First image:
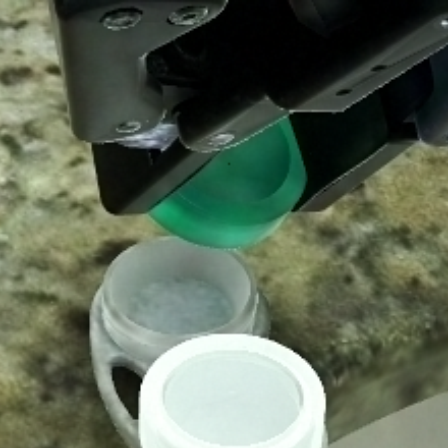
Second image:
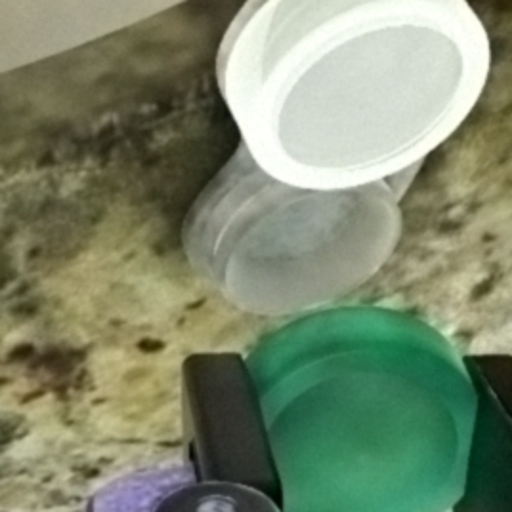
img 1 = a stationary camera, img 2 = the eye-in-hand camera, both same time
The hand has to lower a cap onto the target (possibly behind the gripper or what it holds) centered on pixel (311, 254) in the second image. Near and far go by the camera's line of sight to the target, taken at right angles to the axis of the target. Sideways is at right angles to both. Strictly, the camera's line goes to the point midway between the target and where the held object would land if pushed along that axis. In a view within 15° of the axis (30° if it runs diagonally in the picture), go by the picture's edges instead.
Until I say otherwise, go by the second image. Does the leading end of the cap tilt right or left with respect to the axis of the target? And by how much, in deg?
right, 5°
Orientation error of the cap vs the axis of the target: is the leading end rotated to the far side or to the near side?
far side
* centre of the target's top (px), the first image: (179, 285)
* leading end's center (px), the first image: (205, 171)
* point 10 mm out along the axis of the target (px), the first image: (180, 242)
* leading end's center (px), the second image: (346, 407)
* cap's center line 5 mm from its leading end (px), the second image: (353, 432)
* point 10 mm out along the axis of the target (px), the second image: (339, 310)
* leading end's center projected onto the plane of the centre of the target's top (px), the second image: (280, 264)
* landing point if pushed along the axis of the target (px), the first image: (201, 276)
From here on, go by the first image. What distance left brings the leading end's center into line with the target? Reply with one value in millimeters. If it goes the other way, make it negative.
3.8
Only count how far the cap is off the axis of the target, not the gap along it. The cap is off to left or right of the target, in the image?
Right
